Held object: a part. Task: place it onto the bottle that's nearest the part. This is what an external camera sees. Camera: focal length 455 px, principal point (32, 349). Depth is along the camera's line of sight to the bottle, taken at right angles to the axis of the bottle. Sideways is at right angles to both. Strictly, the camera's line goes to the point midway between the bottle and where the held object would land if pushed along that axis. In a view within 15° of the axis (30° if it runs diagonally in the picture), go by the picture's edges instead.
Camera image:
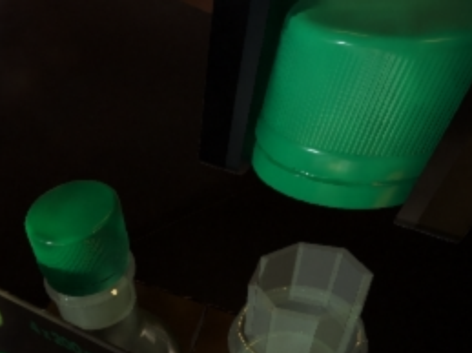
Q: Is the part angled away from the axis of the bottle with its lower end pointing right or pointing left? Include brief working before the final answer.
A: Lower end at (340, 162)
10 mm back along its center line: (369, 90)
If it were straight, that would be at (357, 95)
The difference has a component of 11.0 px right
At about 9.1 px/mm, that's 11.0 / 9.1 = 1.2 mm
Its top leans asin(1.2 / 10) = 7° that way, so its lower end points left
=> Left

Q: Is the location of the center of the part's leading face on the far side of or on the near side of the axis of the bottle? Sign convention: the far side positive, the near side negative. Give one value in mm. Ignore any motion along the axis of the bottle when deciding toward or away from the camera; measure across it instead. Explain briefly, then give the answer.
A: Lower end at (340, 162), bottle at (308, 279)
Gap along the axis ≈ 23.7 mm
Pushed straight on, it lands at (313, 272)
Its miss has a component of 7.5 px to the far side
Scale that way ≈ 3.98 px/mm
Offset = 7.5 / 3.98 = 1.9 mm
=> +1.9

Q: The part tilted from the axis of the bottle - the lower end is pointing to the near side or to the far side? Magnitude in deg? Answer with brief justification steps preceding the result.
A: If it were straight, the part would be seen about 55° from end-on
It's seen about 63° from end-on
Its top leans 63 - 55 = 8° to the far side, so its lower end points to the near side
=> Near side, 8°

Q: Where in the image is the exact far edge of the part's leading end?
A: (348, 124)

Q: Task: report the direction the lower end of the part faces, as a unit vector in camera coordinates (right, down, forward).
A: [0.14, 0.64, 0.76]
